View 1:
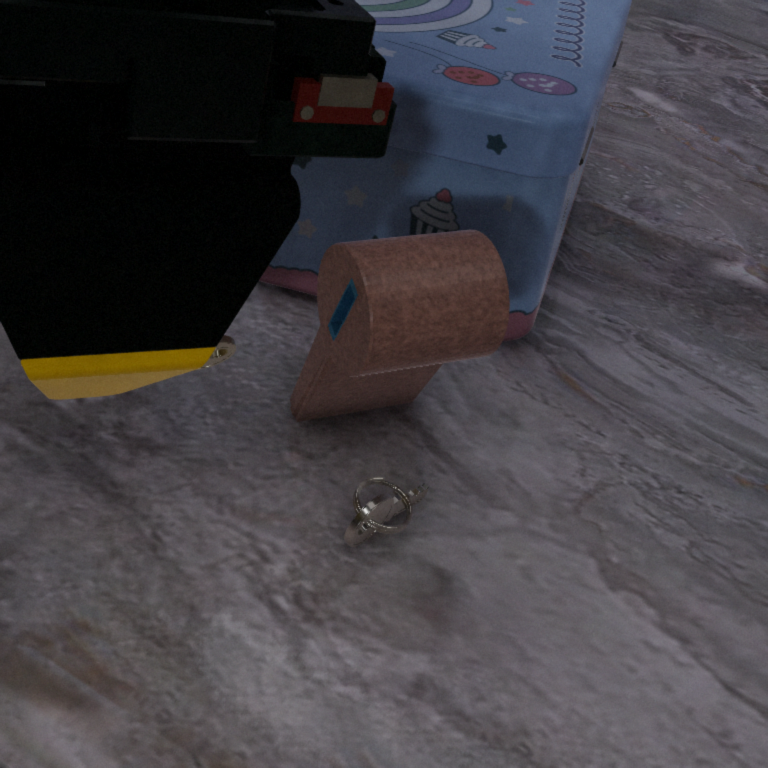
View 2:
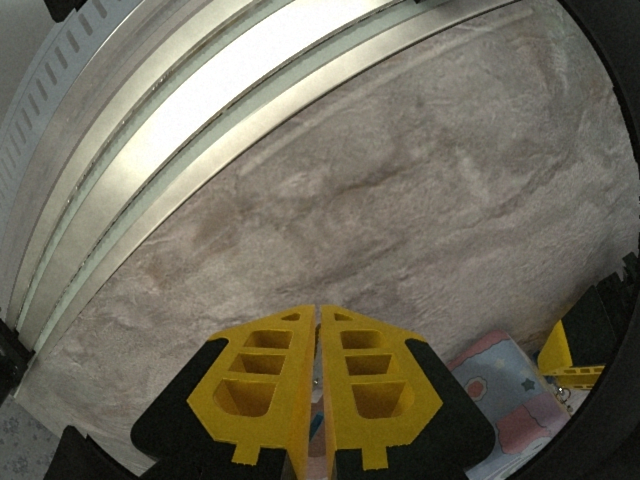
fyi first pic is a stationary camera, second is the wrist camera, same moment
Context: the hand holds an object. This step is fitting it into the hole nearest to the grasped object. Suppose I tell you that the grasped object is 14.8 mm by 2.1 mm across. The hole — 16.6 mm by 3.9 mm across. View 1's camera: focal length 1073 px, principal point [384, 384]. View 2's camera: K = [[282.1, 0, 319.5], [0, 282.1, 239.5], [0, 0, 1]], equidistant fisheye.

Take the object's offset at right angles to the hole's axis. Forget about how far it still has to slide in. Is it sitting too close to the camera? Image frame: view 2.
No
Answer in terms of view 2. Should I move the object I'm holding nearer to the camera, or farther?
I should move it nearer.
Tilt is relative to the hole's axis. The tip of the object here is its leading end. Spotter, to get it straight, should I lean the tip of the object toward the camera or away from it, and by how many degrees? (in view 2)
Away from the camera, 14°
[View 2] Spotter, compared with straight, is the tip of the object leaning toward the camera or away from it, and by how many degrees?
Toward the camera, 14°
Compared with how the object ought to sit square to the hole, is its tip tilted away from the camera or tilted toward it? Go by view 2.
Toward it
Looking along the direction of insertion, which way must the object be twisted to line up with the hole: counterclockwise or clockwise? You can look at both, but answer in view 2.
counterclockwise
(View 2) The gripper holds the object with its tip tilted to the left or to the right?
The tip is tilted to the left.
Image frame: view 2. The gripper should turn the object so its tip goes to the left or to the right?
So the tip goes to the right.
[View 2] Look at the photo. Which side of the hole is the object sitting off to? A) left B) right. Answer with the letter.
B
